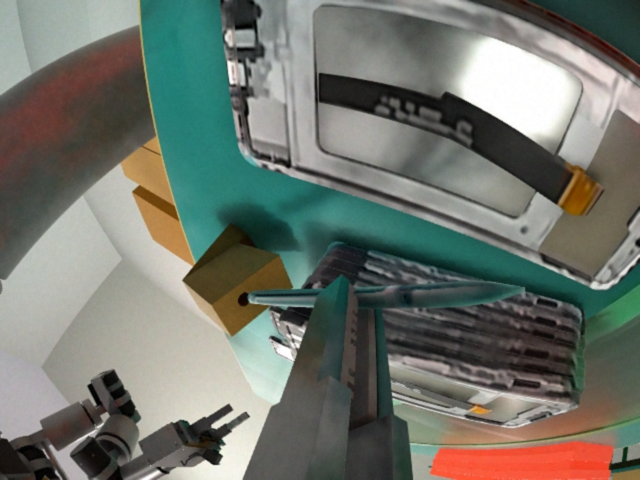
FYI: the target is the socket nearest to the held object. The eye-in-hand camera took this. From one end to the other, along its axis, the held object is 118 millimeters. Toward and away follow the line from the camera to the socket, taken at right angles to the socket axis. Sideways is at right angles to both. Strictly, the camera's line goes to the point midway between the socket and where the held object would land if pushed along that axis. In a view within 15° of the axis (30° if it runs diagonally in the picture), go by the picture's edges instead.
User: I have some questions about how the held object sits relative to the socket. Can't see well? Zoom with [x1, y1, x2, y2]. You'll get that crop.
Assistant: [210, 240, 310, 340]
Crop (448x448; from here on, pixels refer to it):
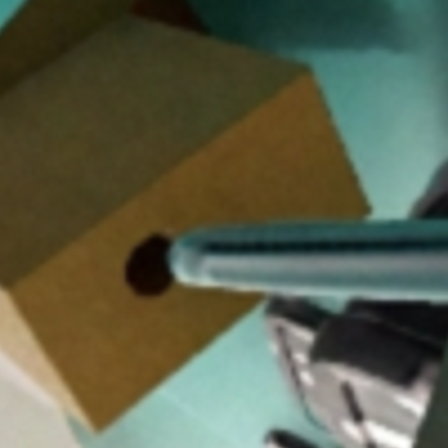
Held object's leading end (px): (187,253)
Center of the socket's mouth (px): (155,263)
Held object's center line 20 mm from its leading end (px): (286,256)
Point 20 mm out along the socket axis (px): (245,315)
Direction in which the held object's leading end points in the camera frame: [-0.69, 0.15, 0.71]
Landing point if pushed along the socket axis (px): (143,229)
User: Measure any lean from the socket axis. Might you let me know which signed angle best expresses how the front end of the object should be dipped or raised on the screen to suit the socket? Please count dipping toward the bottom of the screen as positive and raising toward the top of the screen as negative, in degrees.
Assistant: -13°
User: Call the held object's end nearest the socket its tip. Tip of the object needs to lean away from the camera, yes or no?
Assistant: No
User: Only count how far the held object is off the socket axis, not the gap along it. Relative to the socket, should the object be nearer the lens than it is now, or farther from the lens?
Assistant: Farther
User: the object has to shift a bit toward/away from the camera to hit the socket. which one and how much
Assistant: away, 3.8 mm
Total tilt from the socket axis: 16°
